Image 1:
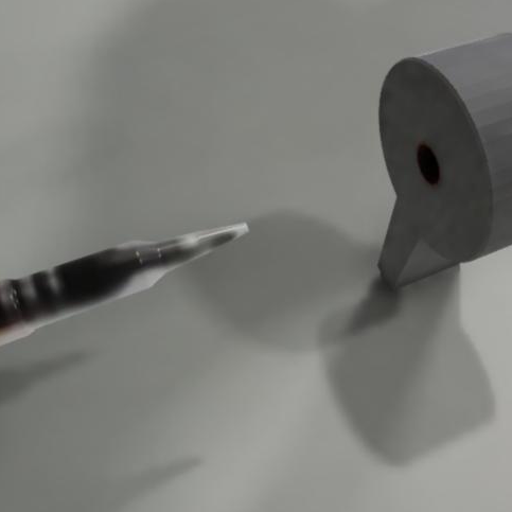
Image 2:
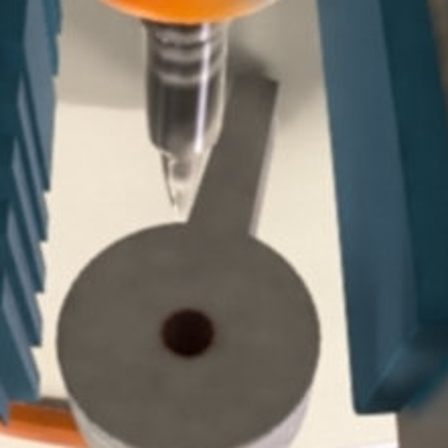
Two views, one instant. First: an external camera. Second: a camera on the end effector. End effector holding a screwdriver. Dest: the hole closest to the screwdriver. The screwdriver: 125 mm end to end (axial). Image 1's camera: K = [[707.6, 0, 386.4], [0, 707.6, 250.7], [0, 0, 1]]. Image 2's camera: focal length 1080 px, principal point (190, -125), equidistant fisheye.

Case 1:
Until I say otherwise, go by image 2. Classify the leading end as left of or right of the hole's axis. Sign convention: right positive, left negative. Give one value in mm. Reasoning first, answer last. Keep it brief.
Leading end at (181, 215), hole at (188, 333)
Gap along the axis ≈ 35.0 mm
Pushed straight in, it lands at (185, 333)
Its miss has a component of 2.6 px left
Scale that way ≈ 6.98 px/mm
Offset = 2.6 / 6.98 = 0.4 mm
Answer: -0.4

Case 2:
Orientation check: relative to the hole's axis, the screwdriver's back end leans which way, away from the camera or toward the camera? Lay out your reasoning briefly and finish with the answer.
If it were straight, the screwdriver would be seen about 30° from end-on
It's seen about 32° from end-on
Its back end leans 32 - 30 = 2° away from the camera, so its leading end points toward the camera
Answer: away

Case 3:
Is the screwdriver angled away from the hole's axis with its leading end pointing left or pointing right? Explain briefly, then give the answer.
Leading end at (181, 215)
30 mm back along its center line: (184, 46)
If it were straight, that would be at (175, 57)
The difference has a component of 9.8 px right
At about 10.48 px/mm, that's 9.8 / 10.48 = 0.9 mm
Its back end leans asin(0.9 / 30) = 2° that way, so its leading end points left
Answer: left
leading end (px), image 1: (246, 227)
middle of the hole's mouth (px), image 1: (428, 164)
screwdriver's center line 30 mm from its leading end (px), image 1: (57, 292)
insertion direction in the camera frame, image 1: [0.87, -0.33, 0.36]
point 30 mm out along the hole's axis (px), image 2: (184, 234)
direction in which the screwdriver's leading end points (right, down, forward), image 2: [-0.02, 0.77, 0.64]
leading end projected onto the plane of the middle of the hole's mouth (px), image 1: (429, 165)
